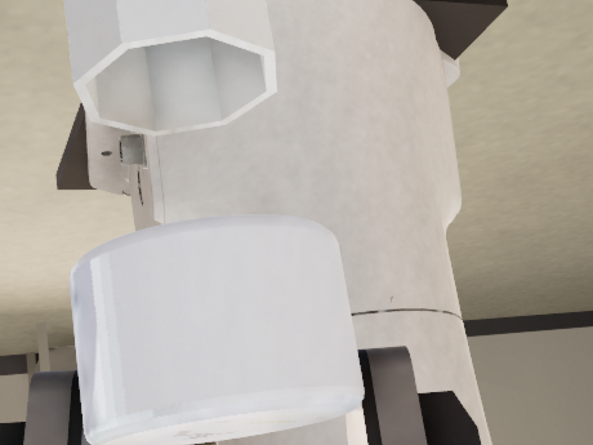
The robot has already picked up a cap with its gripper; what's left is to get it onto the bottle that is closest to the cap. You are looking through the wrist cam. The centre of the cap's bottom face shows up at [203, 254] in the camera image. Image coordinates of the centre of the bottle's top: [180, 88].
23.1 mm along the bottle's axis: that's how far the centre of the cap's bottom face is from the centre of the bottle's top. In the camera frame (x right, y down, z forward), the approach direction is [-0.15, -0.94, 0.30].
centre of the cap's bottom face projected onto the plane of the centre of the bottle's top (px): [180, 88]

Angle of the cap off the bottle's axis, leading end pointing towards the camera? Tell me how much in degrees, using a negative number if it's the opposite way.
+3
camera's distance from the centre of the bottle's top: 12.8 cm

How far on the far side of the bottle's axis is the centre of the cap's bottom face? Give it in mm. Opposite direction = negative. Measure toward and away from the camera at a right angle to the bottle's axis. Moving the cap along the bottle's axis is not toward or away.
0
